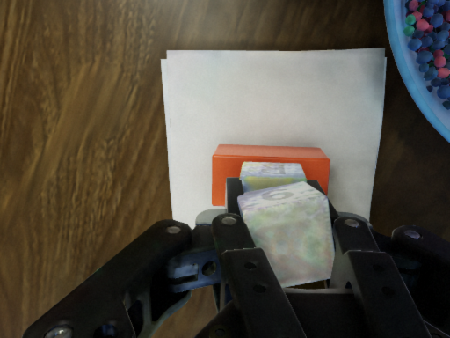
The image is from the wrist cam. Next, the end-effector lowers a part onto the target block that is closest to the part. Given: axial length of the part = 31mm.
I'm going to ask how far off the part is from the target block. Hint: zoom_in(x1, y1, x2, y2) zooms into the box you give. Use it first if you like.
zoom_in(190, 130, 360, 300)
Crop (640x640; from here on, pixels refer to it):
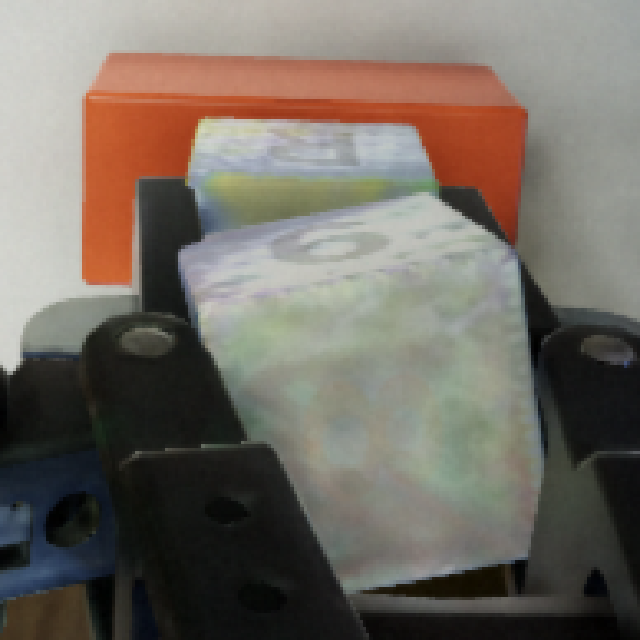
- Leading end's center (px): [321, 341]
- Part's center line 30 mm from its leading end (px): [380, 435]
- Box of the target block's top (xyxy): [181, 174, 442, 419]
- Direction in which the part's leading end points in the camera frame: [-0.04, -0.14, 0.99]
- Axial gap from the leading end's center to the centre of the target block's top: 9.2 mm
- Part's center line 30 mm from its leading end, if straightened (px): [334, 468]
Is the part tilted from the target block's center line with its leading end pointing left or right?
Left
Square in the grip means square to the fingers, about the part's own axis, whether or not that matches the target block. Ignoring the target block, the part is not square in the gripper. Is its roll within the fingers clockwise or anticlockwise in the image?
Anticlockwise
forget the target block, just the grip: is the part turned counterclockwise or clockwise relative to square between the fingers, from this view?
counterclockwise
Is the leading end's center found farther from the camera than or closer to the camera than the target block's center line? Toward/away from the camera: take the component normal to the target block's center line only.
Farther
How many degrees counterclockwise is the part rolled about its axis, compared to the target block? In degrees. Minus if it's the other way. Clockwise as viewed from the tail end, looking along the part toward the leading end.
10
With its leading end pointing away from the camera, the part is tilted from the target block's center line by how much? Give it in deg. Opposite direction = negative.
5
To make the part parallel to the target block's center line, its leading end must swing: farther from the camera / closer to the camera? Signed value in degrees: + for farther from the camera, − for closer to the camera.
-5
